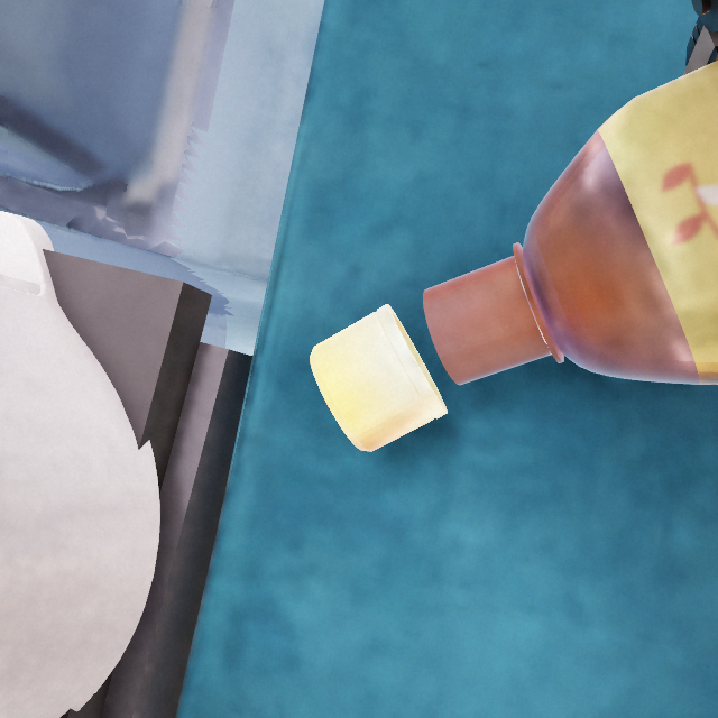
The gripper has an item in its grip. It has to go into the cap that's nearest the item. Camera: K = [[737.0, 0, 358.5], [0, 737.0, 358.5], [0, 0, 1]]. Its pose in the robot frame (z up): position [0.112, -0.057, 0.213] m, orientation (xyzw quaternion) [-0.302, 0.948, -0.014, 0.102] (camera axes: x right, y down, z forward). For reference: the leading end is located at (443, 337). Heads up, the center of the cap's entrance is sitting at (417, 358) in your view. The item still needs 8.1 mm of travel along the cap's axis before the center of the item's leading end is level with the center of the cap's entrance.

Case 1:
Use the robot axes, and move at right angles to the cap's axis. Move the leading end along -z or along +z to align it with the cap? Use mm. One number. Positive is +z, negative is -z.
-3
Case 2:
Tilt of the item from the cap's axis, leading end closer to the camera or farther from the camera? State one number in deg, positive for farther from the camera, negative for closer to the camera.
12
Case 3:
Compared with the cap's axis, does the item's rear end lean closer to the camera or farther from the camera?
closer
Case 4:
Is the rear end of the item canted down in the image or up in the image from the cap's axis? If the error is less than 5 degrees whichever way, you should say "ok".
down
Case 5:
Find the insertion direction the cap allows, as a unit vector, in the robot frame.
[0.44, 0.90, 0.00]
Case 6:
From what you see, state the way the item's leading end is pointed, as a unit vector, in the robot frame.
[0.58, 0.79, -0.19]
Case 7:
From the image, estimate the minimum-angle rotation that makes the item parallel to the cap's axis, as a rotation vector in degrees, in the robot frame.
[10, -5, 10]
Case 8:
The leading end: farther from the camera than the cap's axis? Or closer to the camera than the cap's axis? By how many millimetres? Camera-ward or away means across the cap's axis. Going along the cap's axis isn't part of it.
Unclear from this view: probably between 14 mm closer and 11 mm farther. I'd look again from closer, or from another side.
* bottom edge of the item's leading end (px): (461, 384)
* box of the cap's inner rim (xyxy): [392, 312, 442, 403]
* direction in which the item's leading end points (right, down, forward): [-0.88, 0.34, 0.33]
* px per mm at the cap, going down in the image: 4.0
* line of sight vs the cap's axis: 87 degrees
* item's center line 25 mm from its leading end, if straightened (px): (534, 286)
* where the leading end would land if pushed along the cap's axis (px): (414, 353)
